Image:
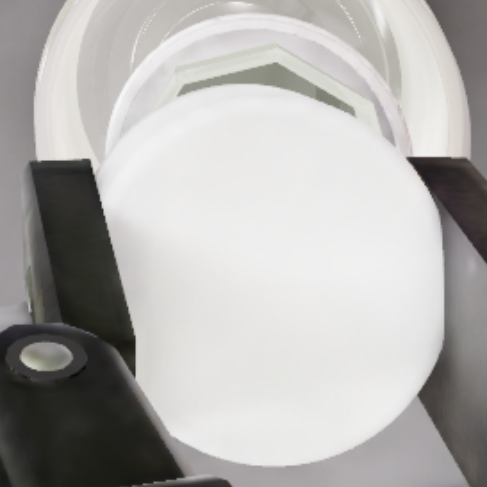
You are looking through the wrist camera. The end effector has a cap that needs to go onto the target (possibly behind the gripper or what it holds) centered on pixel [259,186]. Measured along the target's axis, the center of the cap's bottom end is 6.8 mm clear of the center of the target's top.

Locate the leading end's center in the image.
(245, 255)

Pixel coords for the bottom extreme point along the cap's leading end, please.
(248, 430)

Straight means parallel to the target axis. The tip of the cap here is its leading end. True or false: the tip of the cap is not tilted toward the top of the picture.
True

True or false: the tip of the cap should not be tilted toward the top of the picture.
False

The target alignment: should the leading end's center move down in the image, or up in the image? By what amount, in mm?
6 mm up

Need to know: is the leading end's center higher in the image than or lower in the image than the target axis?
lower

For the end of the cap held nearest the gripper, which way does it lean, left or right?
right
